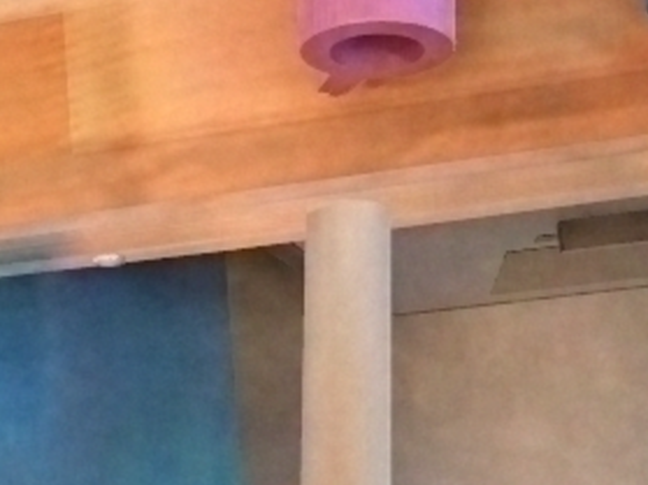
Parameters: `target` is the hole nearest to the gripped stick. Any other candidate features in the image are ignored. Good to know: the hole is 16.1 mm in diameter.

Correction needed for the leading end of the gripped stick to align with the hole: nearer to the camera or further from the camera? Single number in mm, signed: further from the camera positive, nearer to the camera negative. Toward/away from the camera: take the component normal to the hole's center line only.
-11.0
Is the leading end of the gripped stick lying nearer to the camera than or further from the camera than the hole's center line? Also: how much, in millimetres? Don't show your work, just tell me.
further, 11.0 mm
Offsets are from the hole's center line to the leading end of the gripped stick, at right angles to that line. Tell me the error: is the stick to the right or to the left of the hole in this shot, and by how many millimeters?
To the left, 5.2 millimeters
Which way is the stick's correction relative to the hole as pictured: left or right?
Right
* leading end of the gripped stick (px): [348, 208]
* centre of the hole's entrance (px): [376, 52]
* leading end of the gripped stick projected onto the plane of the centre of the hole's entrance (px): [347, 75]
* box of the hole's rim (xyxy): [328, 33, 424, 69]
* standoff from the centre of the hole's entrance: 24.4 mm
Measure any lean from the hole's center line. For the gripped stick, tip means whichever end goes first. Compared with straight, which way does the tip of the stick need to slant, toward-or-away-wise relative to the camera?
Toward the camera
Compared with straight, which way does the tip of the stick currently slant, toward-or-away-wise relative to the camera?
Away from the camera
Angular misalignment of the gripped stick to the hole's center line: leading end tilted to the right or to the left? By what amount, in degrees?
right, 1°
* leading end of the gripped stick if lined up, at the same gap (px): [378, 194]
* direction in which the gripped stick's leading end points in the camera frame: [0.02, -0.98, 0.18]
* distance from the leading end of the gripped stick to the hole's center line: 12.2 mm
